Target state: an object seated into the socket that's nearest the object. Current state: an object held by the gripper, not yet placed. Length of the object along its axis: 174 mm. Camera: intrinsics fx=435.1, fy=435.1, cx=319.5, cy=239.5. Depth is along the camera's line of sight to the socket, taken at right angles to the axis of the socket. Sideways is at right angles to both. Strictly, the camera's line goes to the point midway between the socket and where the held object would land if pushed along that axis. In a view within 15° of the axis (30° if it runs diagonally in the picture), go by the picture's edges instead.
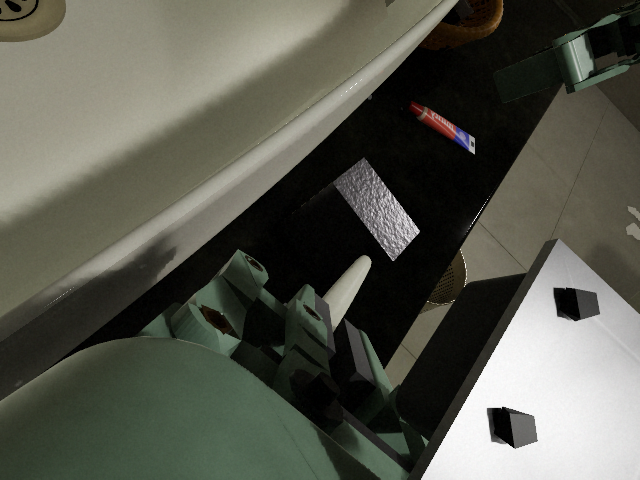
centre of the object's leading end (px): (368, 257)
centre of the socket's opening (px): (371, 251)
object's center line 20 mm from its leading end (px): (350, 282)
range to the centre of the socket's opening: 22.5 cm
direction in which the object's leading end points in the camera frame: [0.48, -0.54, 0.69]
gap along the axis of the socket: 8.9 mm
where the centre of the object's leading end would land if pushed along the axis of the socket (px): (377, 247)
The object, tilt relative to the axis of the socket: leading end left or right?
left
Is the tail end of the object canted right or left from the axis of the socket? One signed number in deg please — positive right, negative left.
5.7
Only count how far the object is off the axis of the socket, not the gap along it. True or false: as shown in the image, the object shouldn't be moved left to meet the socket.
False
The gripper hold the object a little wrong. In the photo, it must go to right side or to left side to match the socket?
Left side
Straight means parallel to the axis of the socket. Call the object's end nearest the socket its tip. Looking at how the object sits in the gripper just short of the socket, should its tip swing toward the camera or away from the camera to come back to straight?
Its tip should swing 8.0° toward the camera.
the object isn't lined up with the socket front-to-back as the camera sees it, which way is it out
forward, toward the camera
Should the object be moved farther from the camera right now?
Yes
